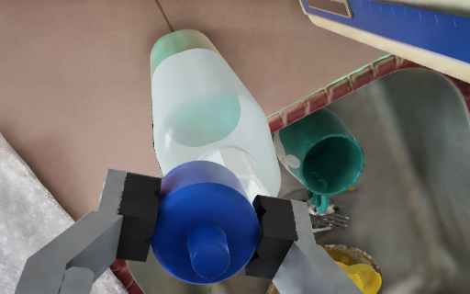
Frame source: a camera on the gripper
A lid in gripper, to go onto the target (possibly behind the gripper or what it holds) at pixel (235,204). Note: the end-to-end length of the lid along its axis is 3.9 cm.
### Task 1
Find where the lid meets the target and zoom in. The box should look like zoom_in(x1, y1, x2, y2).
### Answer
zoom_in(60, 44, 310, 294)
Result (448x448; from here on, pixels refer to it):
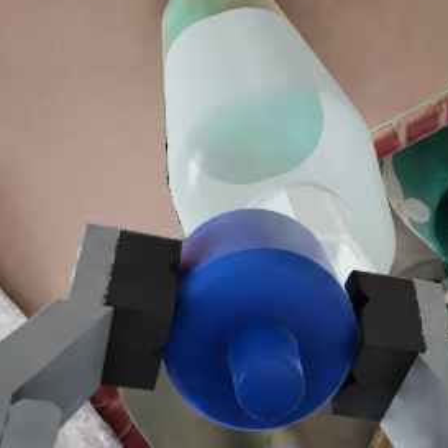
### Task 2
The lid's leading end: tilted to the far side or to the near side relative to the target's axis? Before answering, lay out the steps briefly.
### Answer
If it were straight, the lid would be seen about 30° from end-on
It's seen about 21° from end-on
Its tail end leans 30 - 21 = 9° to the near side, so its leading end points to the far side
Final answer: far side
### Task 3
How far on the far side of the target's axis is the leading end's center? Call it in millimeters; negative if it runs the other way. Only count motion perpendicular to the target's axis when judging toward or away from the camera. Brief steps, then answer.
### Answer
Leading end at [250, 287], target at [314, 287]
Gap along the axis ≈ 5.5 mm
Pushed straight on, it lands at [247, 272]
Its miss has a component of 34.0 px to the near side
Scale that way ≈ 4.79 px/mm
Offset = 34.0 / 4.79 = 7.1 mm
Final answer: -7.1
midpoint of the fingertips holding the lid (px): [259, 275]
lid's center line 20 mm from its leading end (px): [259, 334]
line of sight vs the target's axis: 31 degrees
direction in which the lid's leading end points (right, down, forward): [-0.14, -0.23, 0.96]
